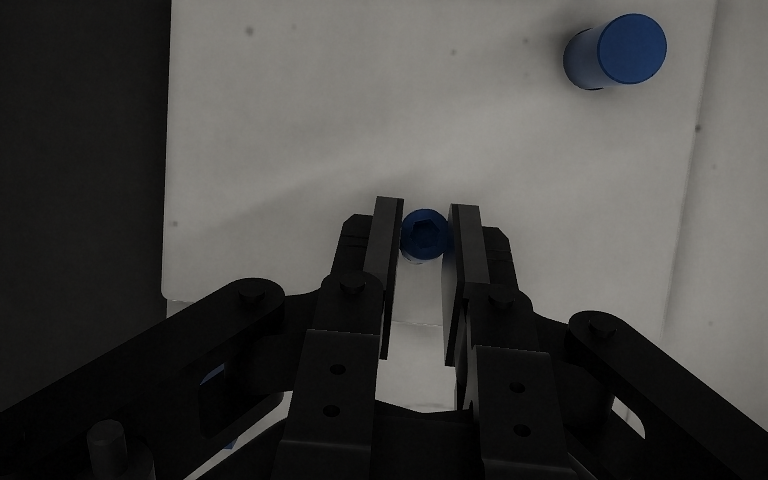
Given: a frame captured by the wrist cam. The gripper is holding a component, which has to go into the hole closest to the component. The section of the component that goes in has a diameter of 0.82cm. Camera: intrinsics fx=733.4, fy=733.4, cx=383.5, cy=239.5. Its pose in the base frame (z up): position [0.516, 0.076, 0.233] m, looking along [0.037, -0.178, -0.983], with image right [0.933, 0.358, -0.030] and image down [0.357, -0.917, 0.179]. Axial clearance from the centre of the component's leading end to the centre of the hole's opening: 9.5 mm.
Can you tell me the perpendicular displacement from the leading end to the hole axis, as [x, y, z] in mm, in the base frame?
[1.6, -2.2, 0.0]
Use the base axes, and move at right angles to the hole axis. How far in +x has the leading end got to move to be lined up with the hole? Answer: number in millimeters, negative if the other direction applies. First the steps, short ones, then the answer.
Move right ≈ 0.7 mm, along [0.93, 0.36, 0.00]
Move down in the image ≈ 2.6 mm, along [0.36, -0.93, 0.00]
x: 0.7 × 0.93 + 2.6 × 0.36 = 1.6 mm
Answer: 1.6
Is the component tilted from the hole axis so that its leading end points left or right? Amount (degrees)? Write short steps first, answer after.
Leading end at (414, 247)
20 mm back along its center line: (421, 239)
If it were straight, that would be at (415, 261)
The difference has a component of 6.1 px right
At about 3.93 px/mm, that's 6.1 / 3.93 = 1.6 mm
Its rear end leans asin(1.6 / 20) = 5° that way, so its leading end points left
Answer: Left, 5 degrees
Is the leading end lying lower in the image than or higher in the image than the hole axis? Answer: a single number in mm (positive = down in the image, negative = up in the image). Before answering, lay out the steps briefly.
Leading end at (414, 247), hole at (416, 249)
Gap along the axis ≈ 9.5 mm
Pushed straight in, it lands at (414, 240)
Its miss has a component of 8.7 px up in the image
Scale that way ≈ 3.33 px/mm
Offset = 8.7 / 3.33 = 2.6 mm
Answer: -2.6
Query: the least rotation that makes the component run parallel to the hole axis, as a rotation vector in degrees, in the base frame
[17, 2, 0]
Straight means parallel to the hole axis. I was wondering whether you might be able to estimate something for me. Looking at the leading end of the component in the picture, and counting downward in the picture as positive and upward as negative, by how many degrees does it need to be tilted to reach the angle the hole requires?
-16°
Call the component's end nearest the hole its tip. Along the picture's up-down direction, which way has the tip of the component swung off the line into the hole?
Downward
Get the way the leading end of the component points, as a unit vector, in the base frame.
[0.03, -0.29, -0.96]
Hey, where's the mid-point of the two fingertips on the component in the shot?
(423, 248)
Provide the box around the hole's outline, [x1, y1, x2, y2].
[401, 234, 431, 264]
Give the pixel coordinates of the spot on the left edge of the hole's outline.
(401, 249)
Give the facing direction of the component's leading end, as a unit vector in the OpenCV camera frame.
[-0.05, 0.11, 0.99]
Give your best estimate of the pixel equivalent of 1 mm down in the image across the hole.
3.3
